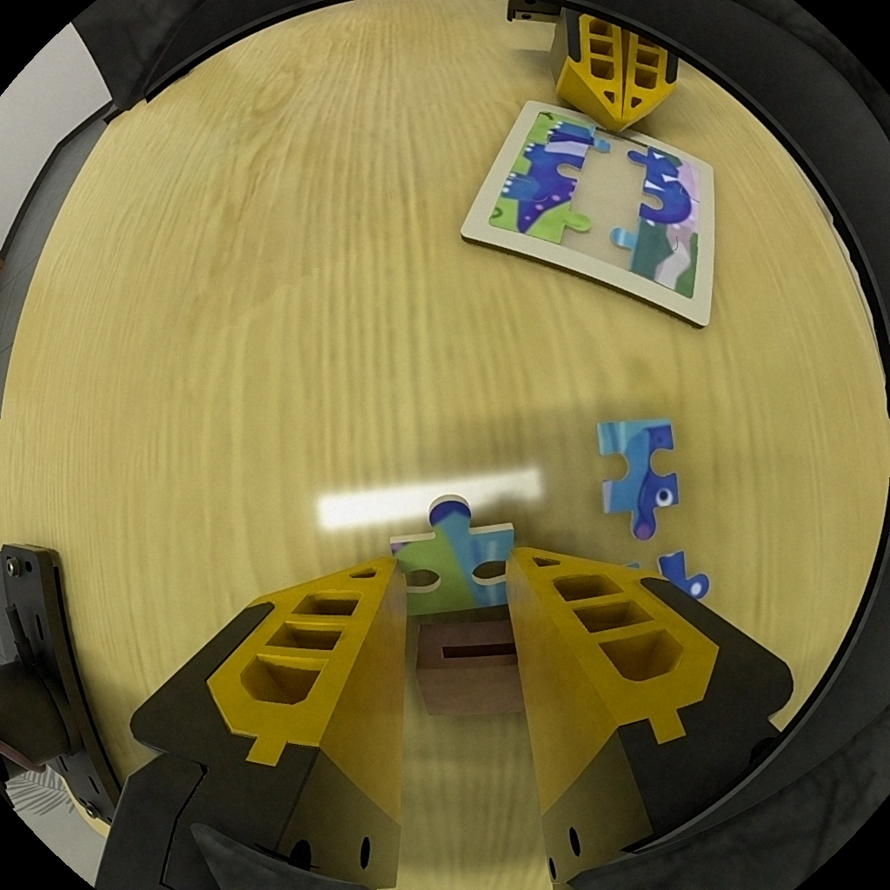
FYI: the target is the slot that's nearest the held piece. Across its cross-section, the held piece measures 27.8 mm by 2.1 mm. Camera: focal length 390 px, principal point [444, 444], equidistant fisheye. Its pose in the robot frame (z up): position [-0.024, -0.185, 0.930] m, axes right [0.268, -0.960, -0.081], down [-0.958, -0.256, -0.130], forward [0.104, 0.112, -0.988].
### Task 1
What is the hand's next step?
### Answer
Tilt the held piece's tail end 5.5° away from the camera, pivoting on its leading end. Turn it 5.6° clockwise, as seen from its tail end. Move the held piece 10 mm right and 13 mm toward the camera. Then slide it straight in.
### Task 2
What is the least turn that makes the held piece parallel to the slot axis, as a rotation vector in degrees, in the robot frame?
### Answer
[-2, 5, 1]
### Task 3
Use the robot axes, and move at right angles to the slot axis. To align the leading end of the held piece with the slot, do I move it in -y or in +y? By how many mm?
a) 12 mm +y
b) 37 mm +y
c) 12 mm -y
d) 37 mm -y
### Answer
c
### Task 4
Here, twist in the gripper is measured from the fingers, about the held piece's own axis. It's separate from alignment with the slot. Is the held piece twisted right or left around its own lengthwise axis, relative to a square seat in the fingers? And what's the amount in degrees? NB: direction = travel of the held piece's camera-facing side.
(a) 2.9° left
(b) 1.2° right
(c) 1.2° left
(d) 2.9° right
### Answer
d
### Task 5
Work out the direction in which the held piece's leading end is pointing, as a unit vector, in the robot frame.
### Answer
[-0.74, -0.24, -0.63]
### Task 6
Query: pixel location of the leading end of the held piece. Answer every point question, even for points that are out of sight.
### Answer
[459, 607]
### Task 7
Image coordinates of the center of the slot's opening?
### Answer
[498, 649]
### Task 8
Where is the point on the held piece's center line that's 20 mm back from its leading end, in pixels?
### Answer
[454, 560]
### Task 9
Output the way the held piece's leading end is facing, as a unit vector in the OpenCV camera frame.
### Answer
[0.08, 0.85, 0.52]
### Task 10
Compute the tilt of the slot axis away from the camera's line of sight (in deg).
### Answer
33.4
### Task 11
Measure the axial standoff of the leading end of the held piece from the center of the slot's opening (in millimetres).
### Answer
3
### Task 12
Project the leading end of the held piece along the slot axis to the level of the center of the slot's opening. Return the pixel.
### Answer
[459, 614]
